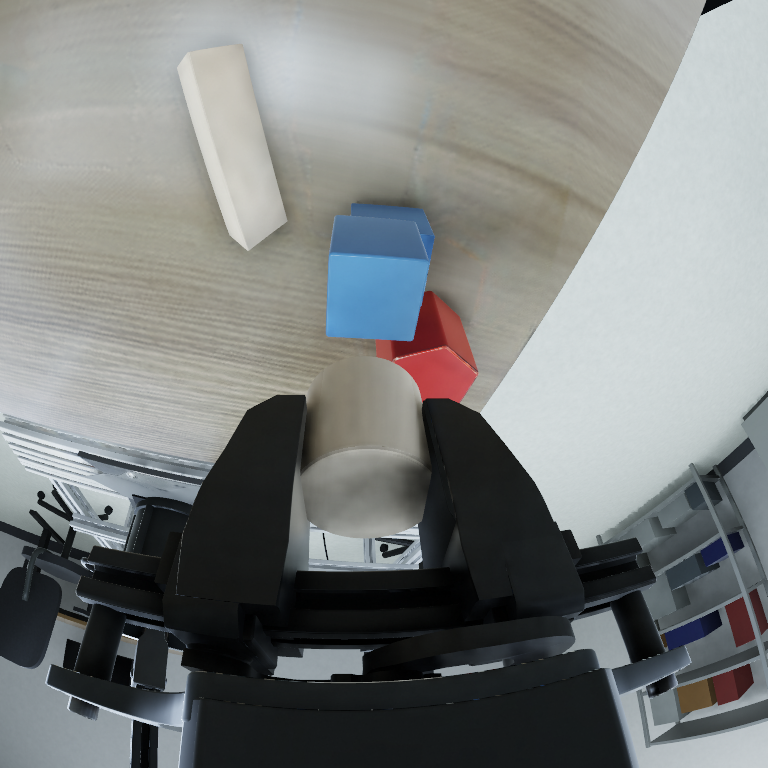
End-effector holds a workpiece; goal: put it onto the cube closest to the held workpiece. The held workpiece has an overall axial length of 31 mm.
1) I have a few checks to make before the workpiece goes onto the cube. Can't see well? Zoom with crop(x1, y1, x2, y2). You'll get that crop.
crop(170, 140, 580, 550)
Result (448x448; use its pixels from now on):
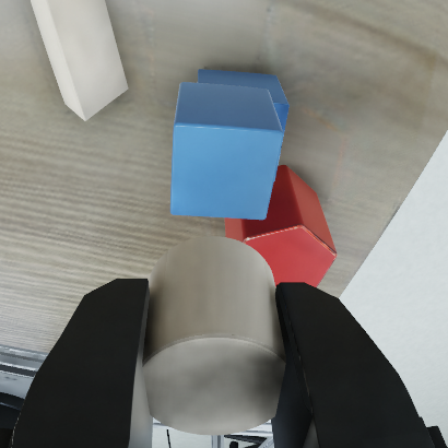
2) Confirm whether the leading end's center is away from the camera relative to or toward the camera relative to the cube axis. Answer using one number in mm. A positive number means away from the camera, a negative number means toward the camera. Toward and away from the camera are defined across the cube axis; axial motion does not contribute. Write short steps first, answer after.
Leading end at (211, 288), cube at (223, 175)
Gap along the axis ≈ 26.9 mm
Pushed straight on, it lands at (209, 216)
Its miss has a component of 39.6 px away from the camera
Scale that way ≈ 3.02 px/mm
Offset = 39.6 / 3.02 = 13.1 mm
Answer: 13.1
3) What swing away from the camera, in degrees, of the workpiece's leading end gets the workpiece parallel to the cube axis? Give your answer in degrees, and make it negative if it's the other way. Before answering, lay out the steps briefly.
If it were straight, the workpiece would be seen about 48° from end-on
It's seen about 38° from end-on
Its back end leans 48 - 38 = 10° toward the camera, so its leading end points away from the camera
Answer: -10
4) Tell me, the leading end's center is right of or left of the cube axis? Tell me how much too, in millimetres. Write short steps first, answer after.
Leading end at (211, 288), cube at (223, 175)
Gap along the axis ≈ 26.9 mm
Pushed straight on, it lands at (209, 216)
Its miss has a component of 15.7 px left
Scale that way ≈ 3.74 px/mm
Offset = 15.7 / 3.74 = 4.2 mm
Answer: 4.2 mm left
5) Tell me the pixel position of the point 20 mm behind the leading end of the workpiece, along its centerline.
(213, 351)
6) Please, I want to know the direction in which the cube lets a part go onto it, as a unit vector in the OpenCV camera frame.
[-0.06, -0.71, 0.70]
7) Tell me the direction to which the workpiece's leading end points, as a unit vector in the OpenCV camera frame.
[-0.06, -0.57, 0.82]
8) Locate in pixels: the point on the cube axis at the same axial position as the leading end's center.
(228, 245)
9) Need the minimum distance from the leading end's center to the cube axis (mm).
13.8
